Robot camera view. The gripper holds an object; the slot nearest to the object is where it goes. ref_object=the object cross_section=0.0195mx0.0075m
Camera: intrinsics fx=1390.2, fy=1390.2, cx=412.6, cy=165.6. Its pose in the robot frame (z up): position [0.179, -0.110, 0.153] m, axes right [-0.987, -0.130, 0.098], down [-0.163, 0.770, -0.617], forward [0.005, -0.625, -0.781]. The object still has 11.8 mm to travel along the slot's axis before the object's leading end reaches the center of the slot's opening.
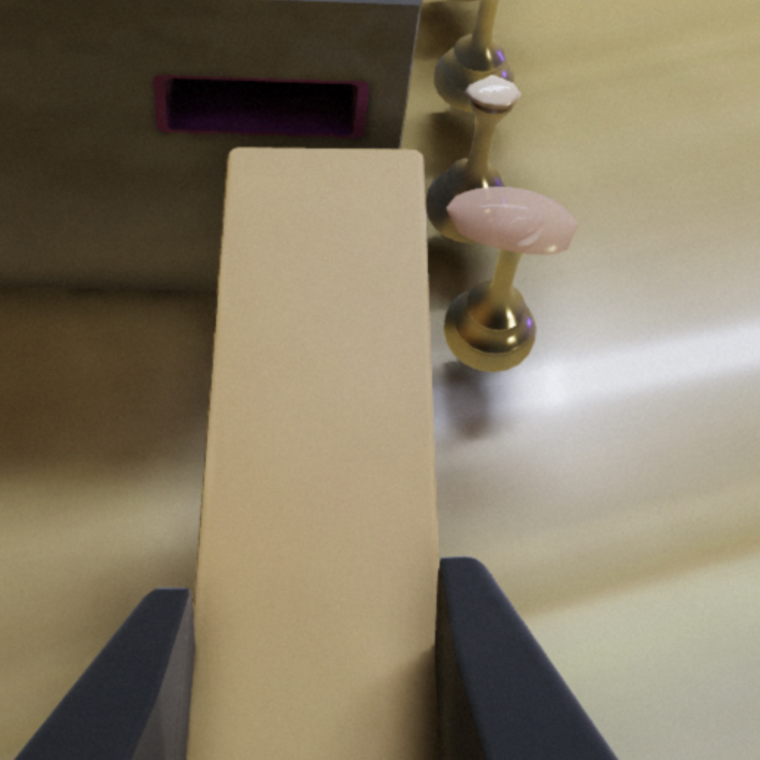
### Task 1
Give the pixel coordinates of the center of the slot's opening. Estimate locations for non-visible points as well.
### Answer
[261, 107]
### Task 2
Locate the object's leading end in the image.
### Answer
[326, 169]
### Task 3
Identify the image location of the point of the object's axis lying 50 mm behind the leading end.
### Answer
[316, 661]
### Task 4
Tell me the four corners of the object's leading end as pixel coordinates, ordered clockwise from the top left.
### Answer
[227, 144], [423, 147], [419, 192], [231, 191]
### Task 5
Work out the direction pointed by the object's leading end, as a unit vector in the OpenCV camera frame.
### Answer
[-0.02, -0.78, 0.63]
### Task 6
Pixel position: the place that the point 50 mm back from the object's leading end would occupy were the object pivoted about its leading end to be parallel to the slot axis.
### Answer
[328, 664]
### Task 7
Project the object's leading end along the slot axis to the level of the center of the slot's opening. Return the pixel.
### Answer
[325, 82]
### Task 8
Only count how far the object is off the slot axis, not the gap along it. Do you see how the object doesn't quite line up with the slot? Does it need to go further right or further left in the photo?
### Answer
It needs to go further left.
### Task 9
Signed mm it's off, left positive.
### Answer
-6.8 mm
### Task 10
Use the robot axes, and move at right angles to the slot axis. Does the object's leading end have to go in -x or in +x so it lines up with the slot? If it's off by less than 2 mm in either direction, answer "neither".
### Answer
+x
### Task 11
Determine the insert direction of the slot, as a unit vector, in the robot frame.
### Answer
[0.17, -0.98, 0.00]
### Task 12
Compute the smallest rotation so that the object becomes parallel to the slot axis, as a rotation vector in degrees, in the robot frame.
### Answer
[-1, 0, 1]
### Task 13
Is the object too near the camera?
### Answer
Yes
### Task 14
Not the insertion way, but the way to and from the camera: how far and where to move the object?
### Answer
4.3 mm farther from the camera
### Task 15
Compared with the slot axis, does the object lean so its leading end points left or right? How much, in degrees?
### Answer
Right, 1 degree
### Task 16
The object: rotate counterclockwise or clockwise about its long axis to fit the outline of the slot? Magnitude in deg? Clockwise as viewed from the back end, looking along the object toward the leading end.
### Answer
Clockwise, 3 degrees
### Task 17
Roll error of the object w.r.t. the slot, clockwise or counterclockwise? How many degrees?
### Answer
Counterclockwise, 3 degrees
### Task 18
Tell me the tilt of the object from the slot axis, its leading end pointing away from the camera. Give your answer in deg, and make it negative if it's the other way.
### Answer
1
